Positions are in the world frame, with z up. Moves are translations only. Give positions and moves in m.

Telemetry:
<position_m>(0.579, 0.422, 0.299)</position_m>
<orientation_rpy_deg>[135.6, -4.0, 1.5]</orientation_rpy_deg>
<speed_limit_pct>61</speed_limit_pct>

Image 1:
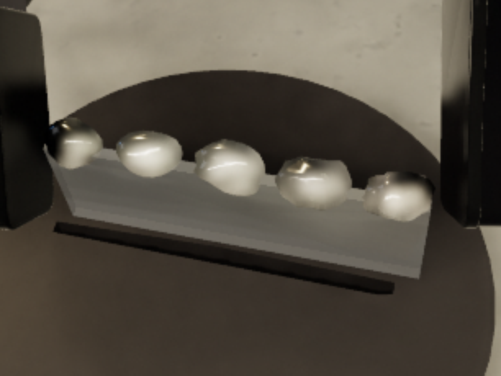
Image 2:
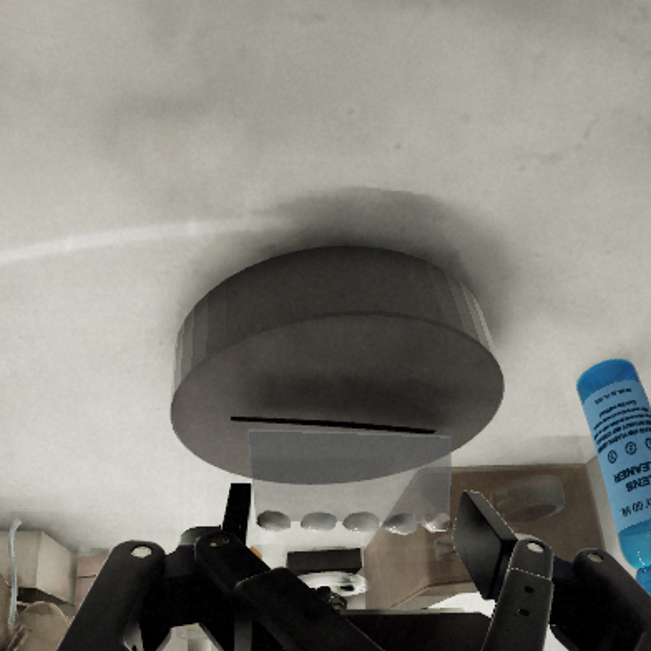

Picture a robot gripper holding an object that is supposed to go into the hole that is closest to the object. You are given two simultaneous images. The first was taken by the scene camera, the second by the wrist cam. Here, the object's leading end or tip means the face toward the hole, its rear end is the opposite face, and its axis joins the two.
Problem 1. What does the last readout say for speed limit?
61%
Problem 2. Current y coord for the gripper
0.422
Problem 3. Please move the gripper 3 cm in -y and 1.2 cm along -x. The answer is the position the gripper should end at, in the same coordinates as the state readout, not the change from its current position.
(0.567, 0.392, 0.299)
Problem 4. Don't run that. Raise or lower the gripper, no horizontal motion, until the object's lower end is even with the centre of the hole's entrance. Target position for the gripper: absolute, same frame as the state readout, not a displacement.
(0.579, 0.422, 0.295)
